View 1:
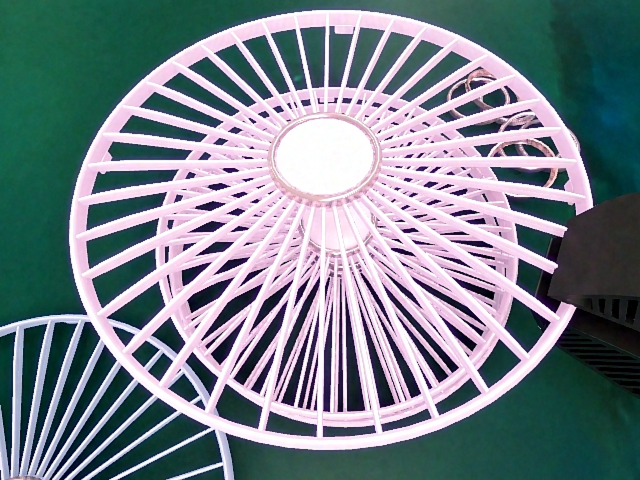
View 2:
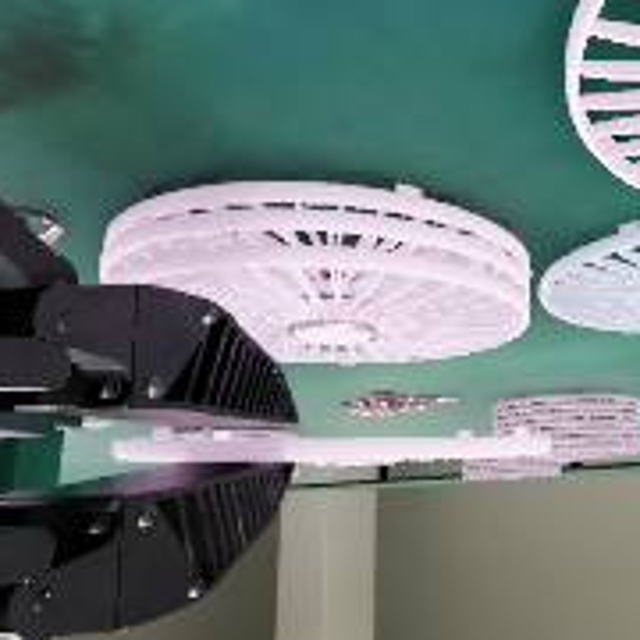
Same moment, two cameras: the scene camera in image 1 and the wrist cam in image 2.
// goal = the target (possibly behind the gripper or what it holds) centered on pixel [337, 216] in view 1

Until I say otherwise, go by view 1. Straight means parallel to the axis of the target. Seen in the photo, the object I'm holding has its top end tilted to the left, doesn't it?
Yes
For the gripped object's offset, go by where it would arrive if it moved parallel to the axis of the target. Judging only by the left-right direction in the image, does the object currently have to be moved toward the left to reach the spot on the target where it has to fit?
No
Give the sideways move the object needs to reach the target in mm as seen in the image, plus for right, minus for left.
+4.9 mm
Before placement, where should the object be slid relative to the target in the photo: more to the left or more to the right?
It should be slid more to the right.
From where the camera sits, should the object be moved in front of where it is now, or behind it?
behind
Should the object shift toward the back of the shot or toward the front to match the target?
Toward the back
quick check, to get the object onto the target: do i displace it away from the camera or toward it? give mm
away from the camera, 4.6 mm
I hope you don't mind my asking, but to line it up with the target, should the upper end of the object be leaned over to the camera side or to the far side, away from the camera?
Camera side
